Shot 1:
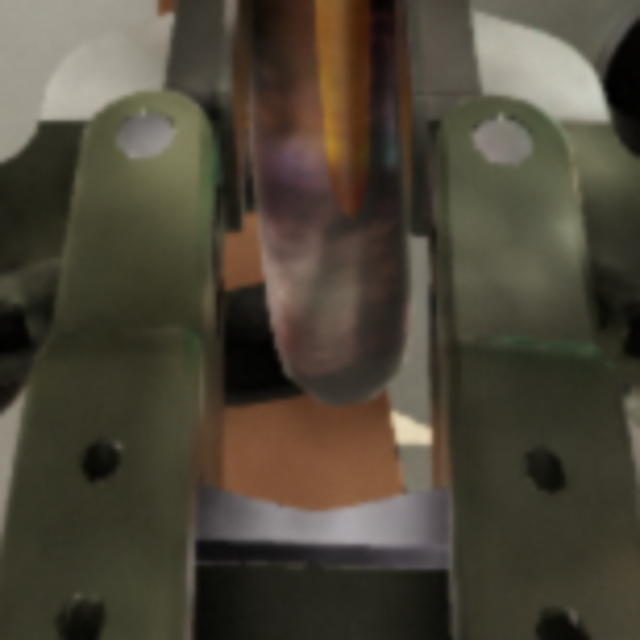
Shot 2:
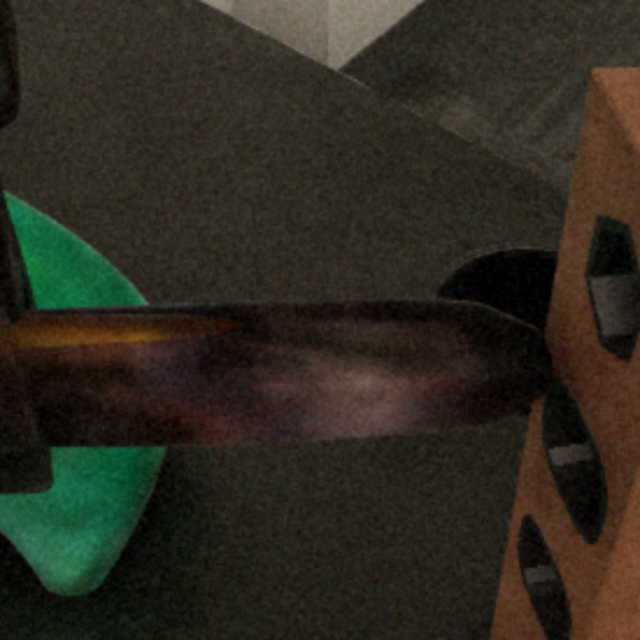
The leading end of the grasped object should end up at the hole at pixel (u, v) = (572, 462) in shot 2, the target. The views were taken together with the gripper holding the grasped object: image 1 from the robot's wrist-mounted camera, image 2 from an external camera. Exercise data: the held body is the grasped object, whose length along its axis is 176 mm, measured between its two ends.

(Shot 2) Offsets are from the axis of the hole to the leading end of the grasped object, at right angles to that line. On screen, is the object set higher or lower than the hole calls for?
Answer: higher
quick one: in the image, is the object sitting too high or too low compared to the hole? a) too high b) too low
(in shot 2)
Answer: a
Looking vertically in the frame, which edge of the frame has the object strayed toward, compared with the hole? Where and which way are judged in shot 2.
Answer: The top edge
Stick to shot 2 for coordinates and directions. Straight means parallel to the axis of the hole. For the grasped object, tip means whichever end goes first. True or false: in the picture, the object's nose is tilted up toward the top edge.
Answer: False
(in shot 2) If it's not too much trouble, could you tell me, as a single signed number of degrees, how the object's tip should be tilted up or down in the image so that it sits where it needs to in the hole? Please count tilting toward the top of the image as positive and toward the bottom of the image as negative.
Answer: +6°
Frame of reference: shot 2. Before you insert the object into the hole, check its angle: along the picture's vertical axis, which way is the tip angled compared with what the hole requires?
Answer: Down
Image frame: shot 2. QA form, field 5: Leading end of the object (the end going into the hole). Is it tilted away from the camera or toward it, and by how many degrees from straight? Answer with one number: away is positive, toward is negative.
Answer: -3°
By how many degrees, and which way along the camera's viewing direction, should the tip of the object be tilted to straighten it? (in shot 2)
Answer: 3° away from the camera
